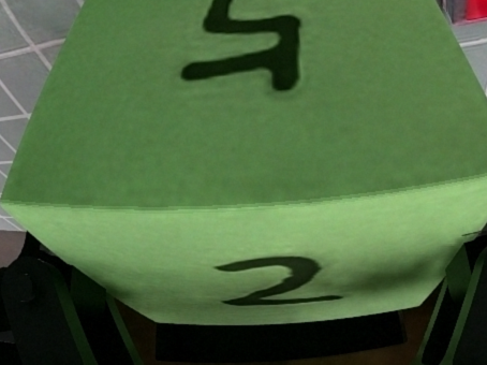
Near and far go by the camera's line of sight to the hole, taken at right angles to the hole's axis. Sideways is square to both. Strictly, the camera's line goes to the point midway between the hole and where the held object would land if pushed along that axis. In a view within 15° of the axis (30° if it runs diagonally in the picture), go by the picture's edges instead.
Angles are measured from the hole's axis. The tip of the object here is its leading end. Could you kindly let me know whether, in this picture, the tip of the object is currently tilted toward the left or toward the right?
The tip is tilted toward the left.

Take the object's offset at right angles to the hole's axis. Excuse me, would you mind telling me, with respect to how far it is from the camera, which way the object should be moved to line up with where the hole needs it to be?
Nearer the camera

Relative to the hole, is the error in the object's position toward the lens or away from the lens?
Away from the lens

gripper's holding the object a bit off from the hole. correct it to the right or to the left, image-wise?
to the left

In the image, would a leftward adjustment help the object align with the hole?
Yes

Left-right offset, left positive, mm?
-8.6 mm
